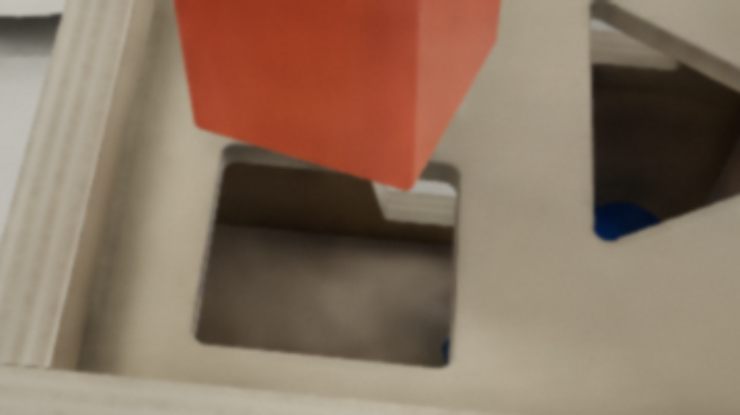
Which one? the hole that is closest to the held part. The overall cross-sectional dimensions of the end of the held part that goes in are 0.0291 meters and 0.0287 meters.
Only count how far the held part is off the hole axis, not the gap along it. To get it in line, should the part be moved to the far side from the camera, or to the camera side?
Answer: To the camera side, 7.4 mm.
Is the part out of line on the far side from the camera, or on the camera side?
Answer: On the far side from the camera, 7.4 mm.
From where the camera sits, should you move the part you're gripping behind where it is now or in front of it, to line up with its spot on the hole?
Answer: In front
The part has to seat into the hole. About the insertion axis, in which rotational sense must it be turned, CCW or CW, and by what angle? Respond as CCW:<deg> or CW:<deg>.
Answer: CCW:20
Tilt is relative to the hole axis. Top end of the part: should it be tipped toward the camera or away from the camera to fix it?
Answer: toward
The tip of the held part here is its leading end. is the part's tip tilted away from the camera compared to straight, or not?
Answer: no
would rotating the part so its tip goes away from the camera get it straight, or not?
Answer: yes
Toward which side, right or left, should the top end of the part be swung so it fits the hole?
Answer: right
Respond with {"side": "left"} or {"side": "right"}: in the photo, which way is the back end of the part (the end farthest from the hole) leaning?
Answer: {"side": "left"}
